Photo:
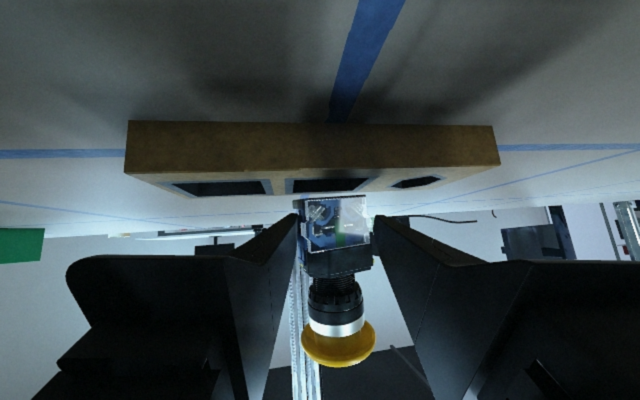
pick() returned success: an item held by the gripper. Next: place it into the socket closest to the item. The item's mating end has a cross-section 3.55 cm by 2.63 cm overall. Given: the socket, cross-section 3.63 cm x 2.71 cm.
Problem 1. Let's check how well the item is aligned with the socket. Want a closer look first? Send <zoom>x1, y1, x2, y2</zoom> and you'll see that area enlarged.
<zoom>200, 100, 500, 400</zoom>
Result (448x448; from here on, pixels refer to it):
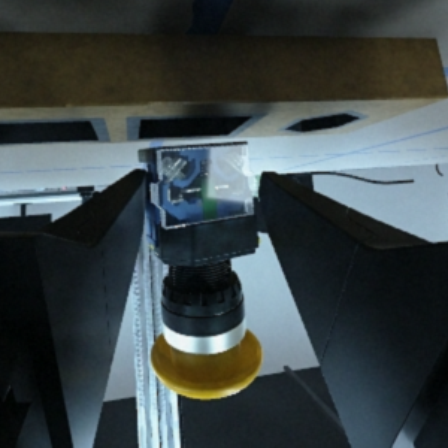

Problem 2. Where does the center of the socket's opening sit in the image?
(190, 128)

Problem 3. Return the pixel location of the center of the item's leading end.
(190, 145)

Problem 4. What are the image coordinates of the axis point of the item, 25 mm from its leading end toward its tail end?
(195, 216)

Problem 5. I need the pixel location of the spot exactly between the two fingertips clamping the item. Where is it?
(198, 184)

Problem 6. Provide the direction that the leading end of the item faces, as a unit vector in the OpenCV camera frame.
[-0.07, -1.00, 0.01]

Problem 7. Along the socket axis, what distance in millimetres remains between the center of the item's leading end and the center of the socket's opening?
6.1 mm

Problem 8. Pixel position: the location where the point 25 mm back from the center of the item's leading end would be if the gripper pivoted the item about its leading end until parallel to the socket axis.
(196, 217)

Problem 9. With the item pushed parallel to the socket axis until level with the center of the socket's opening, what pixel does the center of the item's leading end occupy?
(188, 128)

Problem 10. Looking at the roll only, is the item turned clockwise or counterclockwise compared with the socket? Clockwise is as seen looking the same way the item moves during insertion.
clockwise

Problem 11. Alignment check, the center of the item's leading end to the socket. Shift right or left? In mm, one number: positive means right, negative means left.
0.6

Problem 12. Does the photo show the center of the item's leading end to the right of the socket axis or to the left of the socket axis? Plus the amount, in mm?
0.6 mm left

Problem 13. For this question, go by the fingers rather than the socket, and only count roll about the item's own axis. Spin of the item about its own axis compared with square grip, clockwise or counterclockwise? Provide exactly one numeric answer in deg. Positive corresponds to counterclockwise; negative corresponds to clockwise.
-19

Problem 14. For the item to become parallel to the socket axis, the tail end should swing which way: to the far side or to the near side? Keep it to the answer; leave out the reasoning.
near side

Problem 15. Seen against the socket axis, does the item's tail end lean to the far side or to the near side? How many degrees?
10° to the far side

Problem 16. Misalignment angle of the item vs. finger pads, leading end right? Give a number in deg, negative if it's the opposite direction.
-5

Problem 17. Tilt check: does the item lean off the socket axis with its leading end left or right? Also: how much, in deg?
1° right

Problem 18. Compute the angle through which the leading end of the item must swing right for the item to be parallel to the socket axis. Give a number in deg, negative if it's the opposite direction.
-1

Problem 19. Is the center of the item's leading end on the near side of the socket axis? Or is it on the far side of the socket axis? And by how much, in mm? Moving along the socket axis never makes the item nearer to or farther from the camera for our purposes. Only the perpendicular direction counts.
Can't tell exactly from this view: somewhere between 3.0 mm to the near side and 6.0 mm to the far side. I'd look again from closer, or from another side.

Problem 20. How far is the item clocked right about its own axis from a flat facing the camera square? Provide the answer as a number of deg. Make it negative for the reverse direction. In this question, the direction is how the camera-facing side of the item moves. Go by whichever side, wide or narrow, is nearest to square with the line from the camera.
23
